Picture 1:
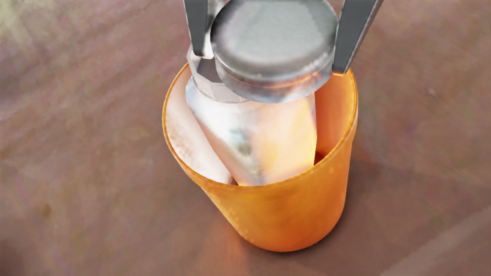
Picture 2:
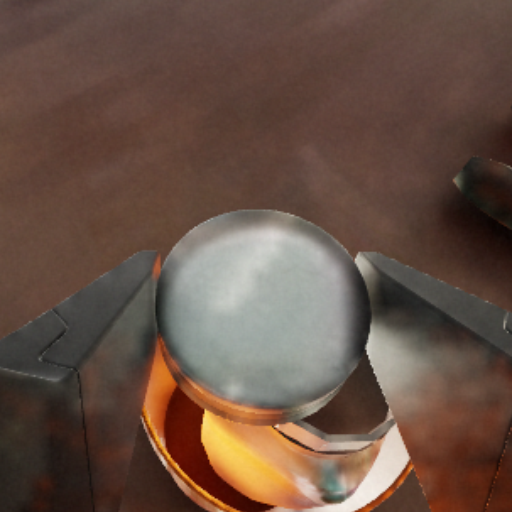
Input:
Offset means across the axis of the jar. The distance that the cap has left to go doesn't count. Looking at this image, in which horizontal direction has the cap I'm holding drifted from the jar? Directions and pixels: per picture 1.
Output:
To the right.
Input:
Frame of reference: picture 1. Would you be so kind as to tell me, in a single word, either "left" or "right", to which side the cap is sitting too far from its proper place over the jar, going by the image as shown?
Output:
right
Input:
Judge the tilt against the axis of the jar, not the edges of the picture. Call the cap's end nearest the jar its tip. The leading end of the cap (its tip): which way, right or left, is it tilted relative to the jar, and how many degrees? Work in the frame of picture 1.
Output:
Left, 4°
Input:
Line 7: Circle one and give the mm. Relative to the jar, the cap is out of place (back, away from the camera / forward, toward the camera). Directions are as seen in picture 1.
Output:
Forward, toward the camera, 12.2 mm
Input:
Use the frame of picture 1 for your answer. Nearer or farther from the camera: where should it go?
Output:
farther
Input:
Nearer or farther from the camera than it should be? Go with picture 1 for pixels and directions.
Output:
nearer
